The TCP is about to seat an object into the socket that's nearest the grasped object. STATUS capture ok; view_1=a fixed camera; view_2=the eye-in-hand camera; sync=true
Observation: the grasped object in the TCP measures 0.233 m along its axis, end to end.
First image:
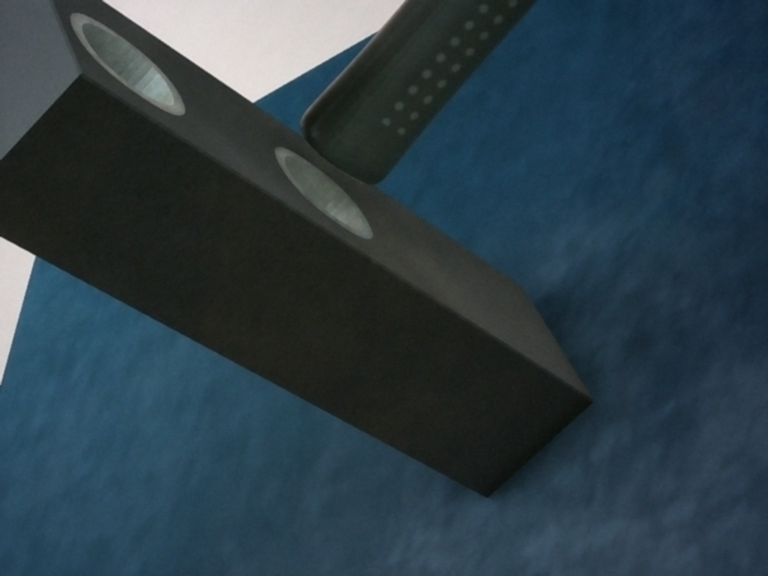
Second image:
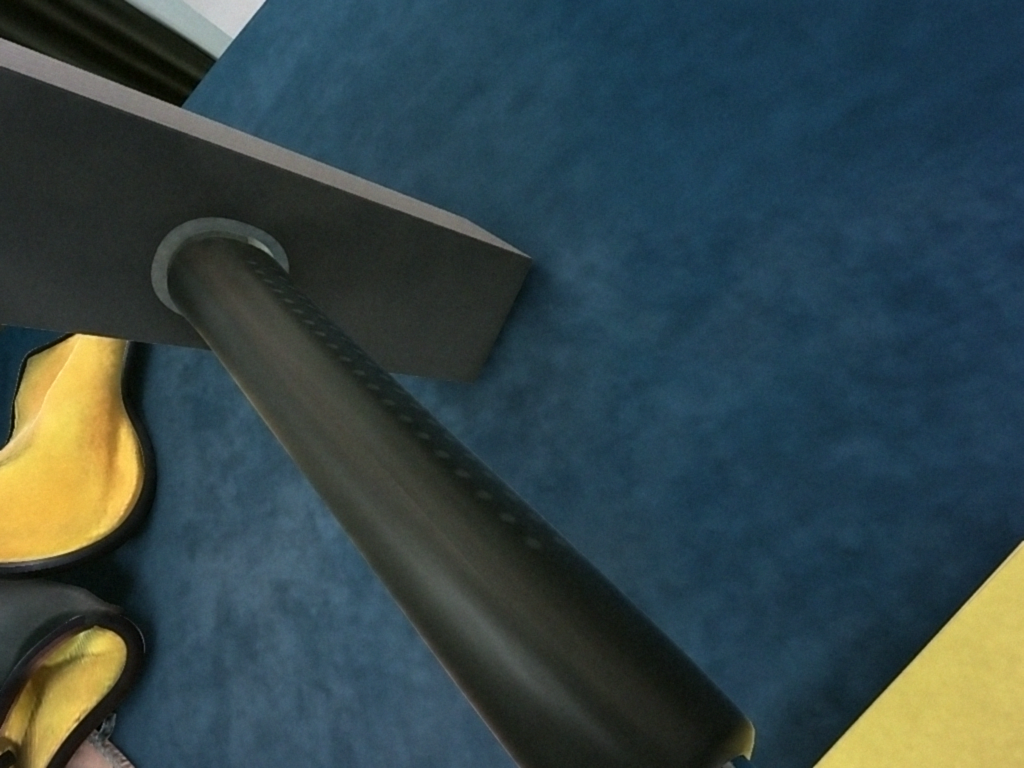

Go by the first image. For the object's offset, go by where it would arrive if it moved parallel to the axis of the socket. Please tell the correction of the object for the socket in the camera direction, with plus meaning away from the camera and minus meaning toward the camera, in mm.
+1 mm
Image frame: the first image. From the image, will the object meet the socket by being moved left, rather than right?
No
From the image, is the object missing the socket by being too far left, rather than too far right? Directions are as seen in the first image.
Yes
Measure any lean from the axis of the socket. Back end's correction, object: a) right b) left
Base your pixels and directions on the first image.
a
